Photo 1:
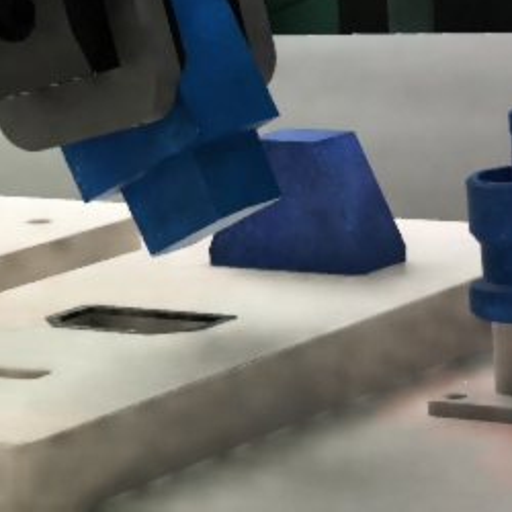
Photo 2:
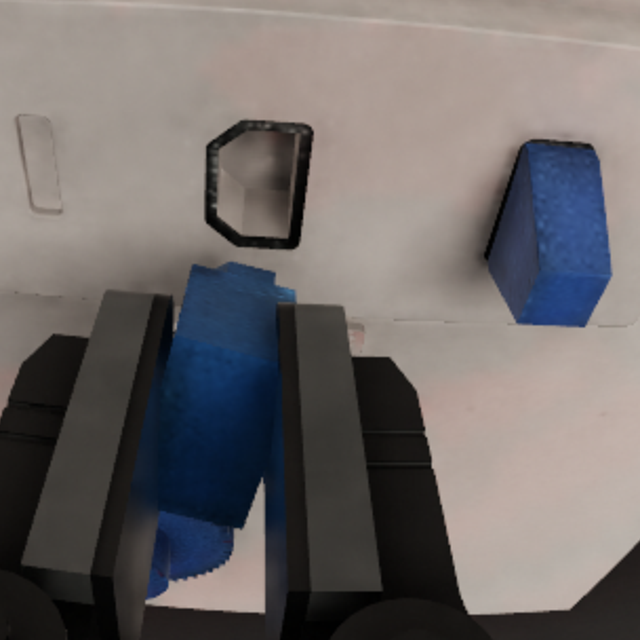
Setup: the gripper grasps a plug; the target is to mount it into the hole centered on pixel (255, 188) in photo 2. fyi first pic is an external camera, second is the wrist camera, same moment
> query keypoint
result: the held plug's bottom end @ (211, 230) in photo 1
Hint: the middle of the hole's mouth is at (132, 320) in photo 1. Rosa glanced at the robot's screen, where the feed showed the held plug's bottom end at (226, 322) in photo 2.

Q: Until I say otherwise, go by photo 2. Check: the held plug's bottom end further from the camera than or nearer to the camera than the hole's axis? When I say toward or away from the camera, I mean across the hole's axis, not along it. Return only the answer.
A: further
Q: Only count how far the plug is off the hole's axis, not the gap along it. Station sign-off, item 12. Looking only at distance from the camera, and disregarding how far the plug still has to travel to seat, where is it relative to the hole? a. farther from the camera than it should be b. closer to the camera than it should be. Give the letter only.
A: a
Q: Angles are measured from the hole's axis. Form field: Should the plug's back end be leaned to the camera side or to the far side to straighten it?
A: The back end should be leaned 25° to the far side.
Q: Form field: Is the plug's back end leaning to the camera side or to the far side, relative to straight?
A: The back end leans 25° to the camera side.
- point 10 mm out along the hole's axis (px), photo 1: (127, 232)
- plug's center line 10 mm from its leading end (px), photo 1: (174, 147)
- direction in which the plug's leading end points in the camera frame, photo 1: [0.39, 0.91, -0.13]
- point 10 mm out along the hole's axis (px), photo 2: (251, 246)
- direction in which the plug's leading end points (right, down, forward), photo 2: [0.00, -0.28, 0.96]
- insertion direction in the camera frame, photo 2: [0.04, -0.65, 0.76]
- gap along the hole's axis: 11.4 mm
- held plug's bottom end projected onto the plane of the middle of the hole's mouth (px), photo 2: (231, 257)
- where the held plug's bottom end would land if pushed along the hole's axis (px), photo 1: (216, 332)
